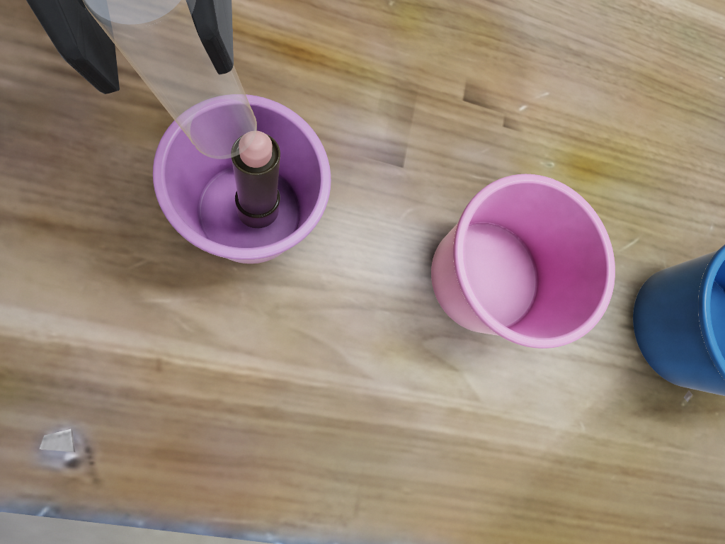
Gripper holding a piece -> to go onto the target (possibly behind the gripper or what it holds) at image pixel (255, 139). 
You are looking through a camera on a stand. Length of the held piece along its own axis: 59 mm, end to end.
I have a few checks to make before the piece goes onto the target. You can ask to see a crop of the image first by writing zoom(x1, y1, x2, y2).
zoom(150, 60, 290, 200)
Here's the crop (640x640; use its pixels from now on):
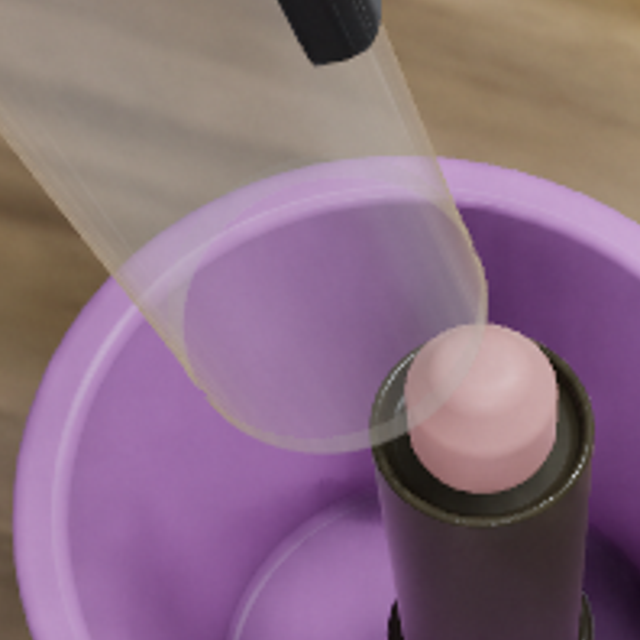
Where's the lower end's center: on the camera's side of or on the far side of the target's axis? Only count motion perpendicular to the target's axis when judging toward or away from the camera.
far side
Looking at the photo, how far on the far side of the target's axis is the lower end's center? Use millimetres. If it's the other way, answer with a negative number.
3.4
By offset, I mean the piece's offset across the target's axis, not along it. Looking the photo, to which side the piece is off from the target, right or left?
Left
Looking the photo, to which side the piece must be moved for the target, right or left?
Right
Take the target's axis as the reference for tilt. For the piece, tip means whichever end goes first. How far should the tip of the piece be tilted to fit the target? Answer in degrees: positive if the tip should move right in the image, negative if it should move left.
-10°
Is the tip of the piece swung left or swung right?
It's swung right.
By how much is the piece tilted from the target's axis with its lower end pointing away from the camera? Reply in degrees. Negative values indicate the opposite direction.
1
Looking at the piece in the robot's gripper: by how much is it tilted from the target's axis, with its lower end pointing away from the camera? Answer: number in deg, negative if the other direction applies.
1
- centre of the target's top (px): [480, 364]
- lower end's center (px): [335, 313]
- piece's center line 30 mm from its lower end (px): [180, 61]
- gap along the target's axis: 1.7 mm
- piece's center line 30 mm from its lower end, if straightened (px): [277, 39]
